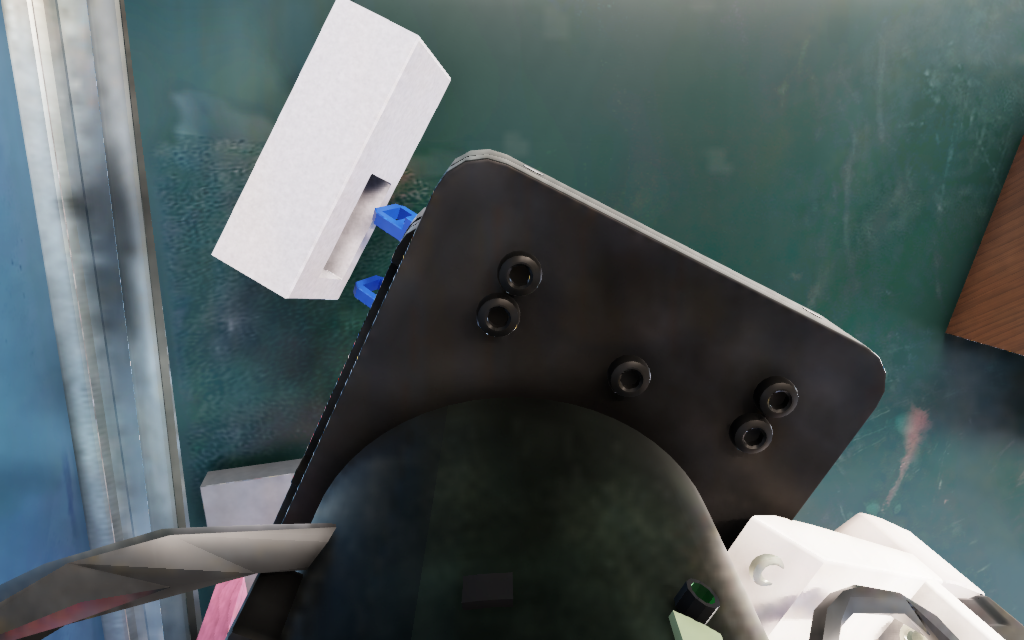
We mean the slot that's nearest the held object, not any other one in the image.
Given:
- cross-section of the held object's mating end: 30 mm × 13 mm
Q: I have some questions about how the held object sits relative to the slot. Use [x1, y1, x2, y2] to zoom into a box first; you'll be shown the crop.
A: [200, 70, 460, 330]
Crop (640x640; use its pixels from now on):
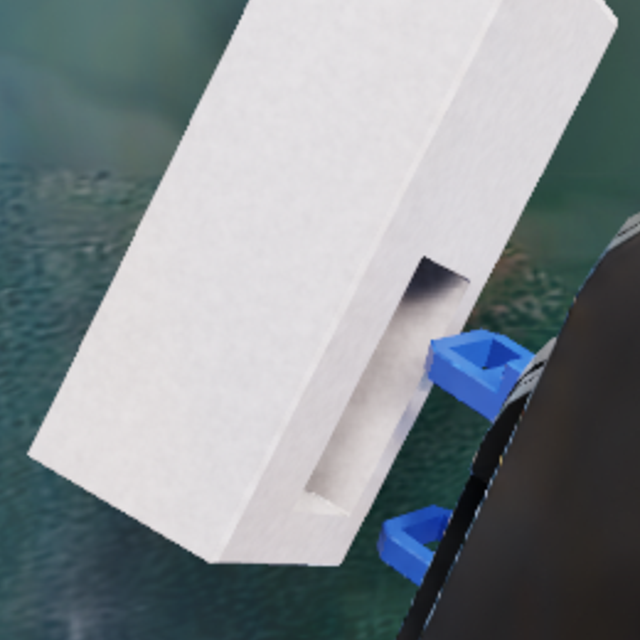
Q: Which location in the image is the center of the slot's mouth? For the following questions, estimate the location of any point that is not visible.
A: (384, 392)
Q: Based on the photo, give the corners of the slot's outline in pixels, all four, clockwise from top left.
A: (422, 255), (471, 280), (350, 516), (292, 511)
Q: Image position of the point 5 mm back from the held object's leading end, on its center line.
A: (456, 458)
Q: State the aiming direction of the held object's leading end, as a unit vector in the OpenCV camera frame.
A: [-0.79, -0.52, 0.32]
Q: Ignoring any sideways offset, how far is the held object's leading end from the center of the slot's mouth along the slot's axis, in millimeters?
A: 1.9 mm
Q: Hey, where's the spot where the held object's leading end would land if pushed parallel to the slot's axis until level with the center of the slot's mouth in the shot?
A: (414, 431)
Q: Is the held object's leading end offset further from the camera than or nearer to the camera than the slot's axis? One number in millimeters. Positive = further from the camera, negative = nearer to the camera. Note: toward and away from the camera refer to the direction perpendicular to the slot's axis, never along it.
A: 14.1
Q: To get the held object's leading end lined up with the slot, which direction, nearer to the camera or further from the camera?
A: nearer
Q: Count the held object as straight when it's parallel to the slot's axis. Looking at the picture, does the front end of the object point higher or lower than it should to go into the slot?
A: higher
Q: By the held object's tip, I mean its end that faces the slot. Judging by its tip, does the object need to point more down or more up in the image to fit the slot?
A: down
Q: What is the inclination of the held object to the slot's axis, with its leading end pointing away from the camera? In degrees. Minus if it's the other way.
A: 11
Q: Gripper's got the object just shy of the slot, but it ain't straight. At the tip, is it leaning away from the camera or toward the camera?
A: Away
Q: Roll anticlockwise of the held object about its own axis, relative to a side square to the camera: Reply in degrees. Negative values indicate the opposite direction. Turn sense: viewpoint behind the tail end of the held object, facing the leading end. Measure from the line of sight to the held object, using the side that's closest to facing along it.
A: 33
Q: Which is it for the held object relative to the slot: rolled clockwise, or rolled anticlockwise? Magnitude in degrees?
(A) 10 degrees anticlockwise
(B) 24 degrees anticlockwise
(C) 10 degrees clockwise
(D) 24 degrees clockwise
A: B
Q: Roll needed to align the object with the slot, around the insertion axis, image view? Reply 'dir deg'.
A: cw 24
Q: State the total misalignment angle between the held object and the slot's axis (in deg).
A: 11
